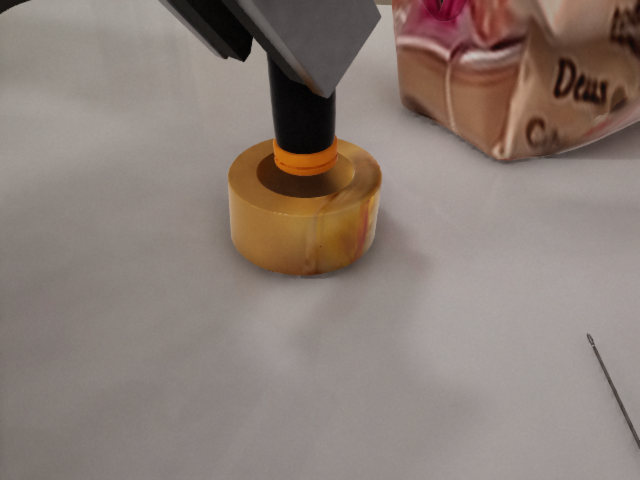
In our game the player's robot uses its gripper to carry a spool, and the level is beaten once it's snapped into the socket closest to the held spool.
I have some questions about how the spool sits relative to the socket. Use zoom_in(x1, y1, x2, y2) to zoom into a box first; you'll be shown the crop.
zoom_in(250, 30, 440, 220)
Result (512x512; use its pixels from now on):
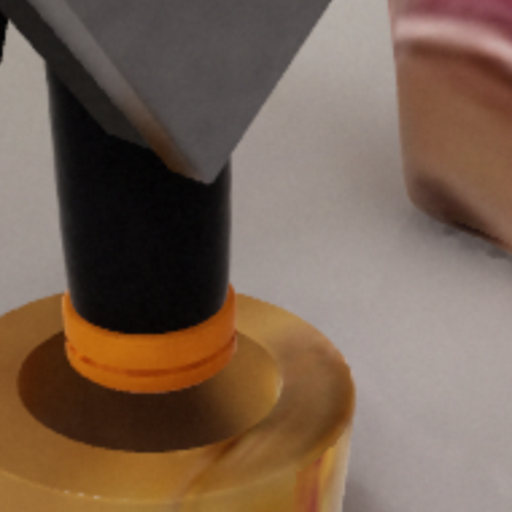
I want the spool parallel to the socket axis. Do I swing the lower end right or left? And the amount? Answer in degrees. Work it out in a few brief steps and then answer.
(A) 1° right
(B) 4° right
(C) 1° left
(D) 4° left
Lower end at x=151, y=348
20 mm back along its center line: x=143, y=167
If it were straight, that would be at x=156, y=163
The difference has a component of 13.7 px left
At about 10.54 px/mm, that's 13.7 / 10.54 = 1.3 mm
Its rear end leans asin(1.3 / 20) = 4° that way, so its lower end points right
=> D
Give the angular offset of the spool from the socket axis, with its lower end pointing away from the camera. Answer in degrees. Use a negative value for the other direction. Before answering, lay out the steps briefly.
If it were straight, the spool would be seen about 61° from end-on
It's seen about 58° from end-on
Its rear end leans 61 - 58 = 3° towards the camera, so its lower end points away from the camera
=> 3
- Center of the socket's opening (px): x=149, y=378
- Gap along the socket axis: 3.8 mm
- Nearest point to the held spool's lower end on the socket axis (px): x=150, y=347
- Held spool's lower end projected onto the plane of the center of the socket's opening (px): x=150, y=380
